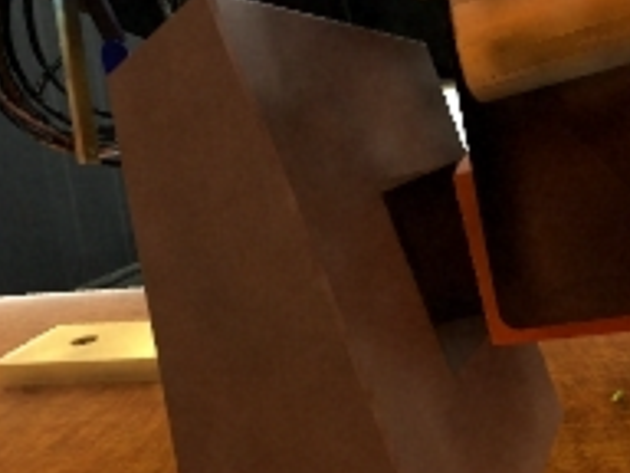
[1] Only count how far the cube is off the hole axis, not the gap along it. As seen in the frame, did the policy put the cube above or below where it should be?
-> Above
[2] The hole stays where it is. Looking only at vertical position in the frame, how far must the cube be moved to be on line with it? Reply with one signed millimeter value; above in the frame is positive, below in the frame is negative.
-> -1.8 mm
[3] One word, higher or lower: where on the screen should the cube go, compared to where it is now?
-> lower
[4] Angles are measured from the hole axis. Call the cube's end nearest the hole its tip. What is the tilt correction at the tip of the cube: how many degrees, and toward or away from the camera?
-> 13.4° away from the camera
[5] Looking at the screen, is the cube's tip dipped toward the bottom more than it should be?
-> No
